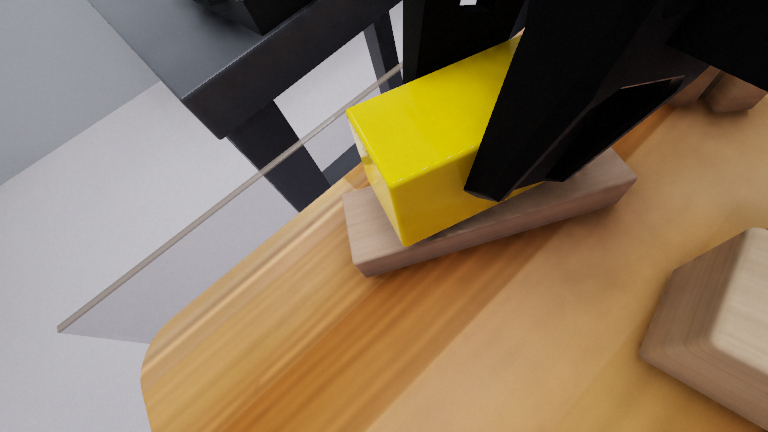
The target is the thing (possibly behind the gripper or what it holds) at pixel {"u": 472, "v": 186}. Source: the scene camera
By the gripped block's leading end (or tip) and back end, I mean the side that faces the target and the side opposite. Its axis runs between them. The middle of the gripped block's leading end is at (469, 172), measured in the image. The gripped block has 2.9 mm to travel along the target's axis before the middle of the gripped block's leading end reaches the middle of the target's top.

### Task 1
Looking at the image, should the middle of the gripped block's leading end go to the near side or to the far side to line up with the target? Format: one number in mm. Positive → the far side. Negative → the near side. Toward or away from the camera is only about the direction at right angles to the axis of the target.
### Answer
-4
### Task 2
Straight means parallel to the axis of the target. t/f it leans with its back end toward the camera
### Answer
false
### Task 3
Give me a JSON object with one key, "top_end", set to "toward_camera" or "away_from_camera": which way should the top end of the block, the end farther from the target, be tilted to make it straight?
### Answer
{"top_end": "toward_camera"}
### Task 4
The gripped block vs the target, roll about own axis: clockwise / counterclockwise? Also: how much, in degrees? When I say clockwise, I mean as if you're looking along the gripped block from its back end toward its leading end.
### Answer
Counterclockwise, 11 deg
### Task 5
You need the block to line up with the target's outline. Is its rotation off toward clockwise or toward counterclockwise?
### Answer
It's off toward counterclockwise.
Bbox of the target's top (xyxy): [339, 113, 642, 266]
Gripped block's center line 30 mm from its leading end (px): (480, 92)
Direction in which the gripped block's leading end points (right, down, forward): [0.17, 0.52, 0.84]
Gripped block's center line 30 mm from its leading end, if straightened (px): (472, 96)
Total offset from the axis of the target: 4 mm
